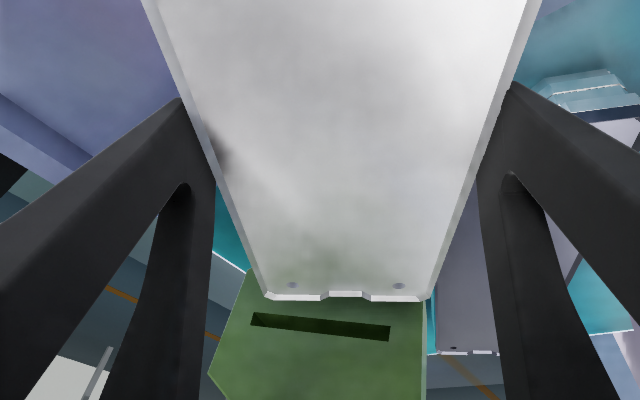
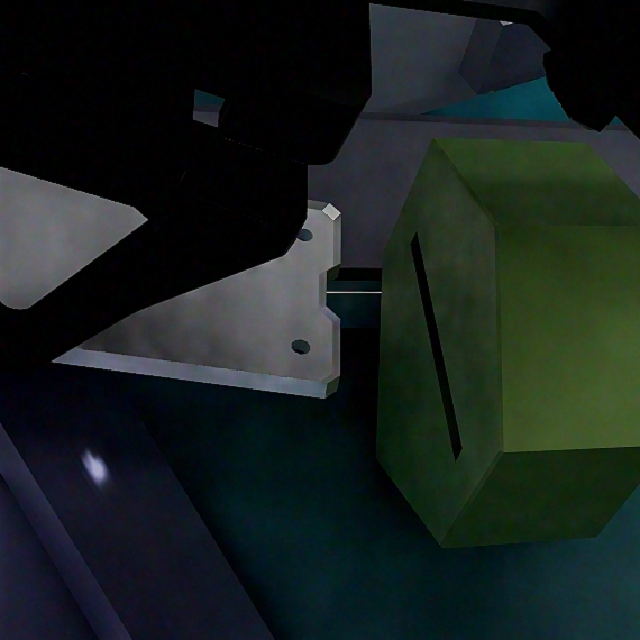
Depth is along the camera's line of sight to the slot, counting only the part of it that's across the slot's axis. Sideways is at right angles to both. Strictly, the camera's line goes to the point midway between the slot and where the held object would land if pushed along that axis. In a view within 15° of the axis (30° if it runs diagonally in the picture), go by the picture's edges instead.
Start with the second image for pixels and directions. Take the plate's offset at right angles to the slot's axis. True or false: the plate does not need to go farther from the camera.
True
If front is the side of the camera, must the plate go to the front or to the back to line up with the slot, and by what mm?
To the front, 11 mm.
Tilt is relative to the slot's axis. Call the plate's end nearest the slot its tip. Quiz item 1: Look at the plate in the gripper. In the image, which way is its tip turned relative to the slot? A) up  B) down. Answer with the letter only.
B
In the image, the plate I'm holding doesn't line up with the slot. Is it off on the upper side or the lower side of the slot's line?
upper
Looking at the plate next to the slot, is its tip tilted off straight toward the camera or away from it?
Its tip is tilted off toward the camera.
